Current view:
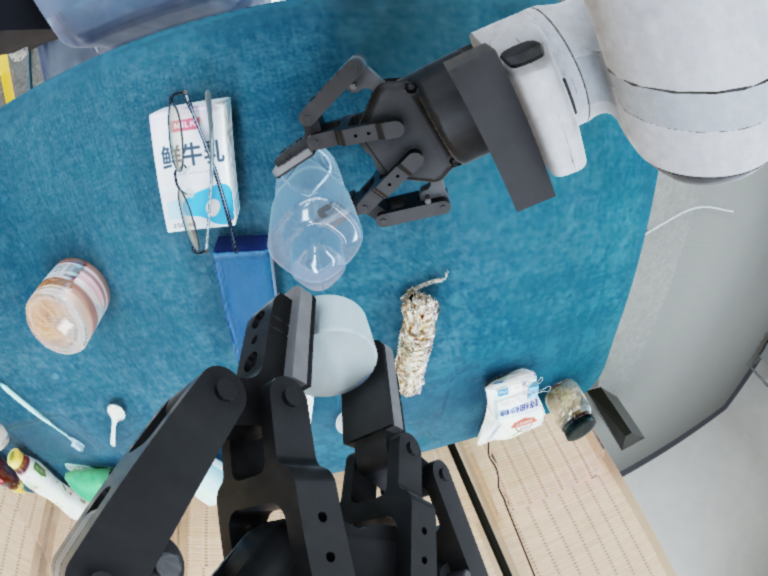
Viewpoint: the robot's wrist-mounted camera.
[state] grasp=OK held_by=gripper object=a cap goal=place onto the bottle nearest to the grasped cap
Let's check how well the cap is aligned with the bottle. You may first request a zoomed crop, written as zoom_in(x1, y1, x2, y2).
zoom_in(220, 130, 480, 390)
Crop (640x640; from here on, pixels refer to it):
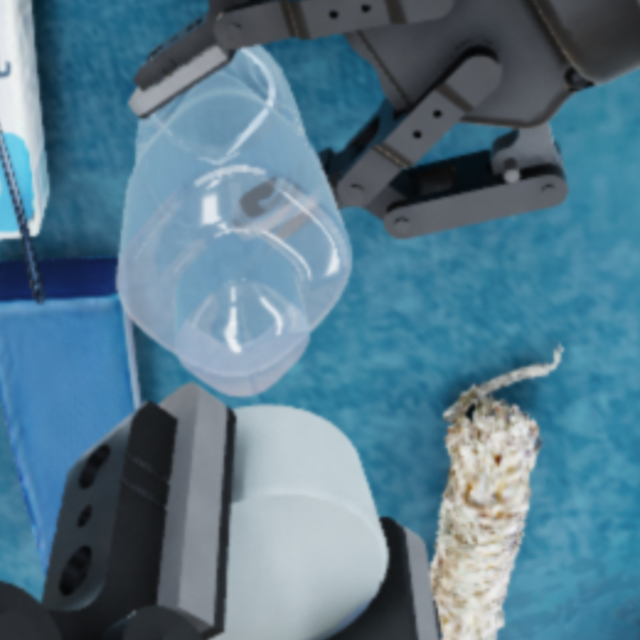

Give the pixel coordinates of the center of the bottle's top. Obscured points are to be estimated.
[243, 340]

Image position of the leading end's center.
[255, 496]

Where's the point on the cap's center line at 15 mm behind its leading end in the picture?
[267, 566]

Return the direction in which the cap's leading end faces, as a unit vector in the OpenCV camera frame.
[-0.24, -0.57, 0.79]

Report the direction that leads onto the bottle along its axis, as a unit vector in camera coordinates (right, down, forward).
[-0.22, -0.56, 0.80]

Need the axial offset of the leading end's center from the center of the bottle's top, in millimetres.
58.0 mm

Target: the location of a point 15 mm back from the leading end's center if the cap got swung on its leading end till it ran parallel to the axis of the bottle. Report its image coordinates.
[266, 565]

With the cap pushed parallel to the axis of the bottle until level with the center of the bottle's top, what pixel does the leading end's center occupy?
[229, 311]

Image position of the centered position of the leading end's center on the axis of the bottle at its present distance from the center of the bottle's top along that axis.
[273, 529]

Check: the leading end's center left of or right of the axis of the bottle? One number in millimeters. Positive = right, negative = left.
-2.0

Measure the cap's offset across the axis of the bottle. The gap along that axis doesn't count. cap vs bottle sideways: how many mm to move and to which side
2.0 mm, right

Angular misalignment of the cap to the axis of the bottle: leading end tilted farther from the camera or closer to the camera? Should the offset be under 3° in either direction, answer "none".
none

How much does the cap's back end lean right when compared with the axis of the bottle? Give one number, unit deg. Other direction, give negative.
1

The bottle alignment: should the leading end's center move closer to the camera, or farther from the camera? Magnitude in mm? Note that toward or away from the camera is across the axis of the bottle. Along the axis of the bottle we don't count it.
farther, 7.5 mm

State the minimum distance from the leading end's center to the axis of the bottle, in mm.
7.7 mm
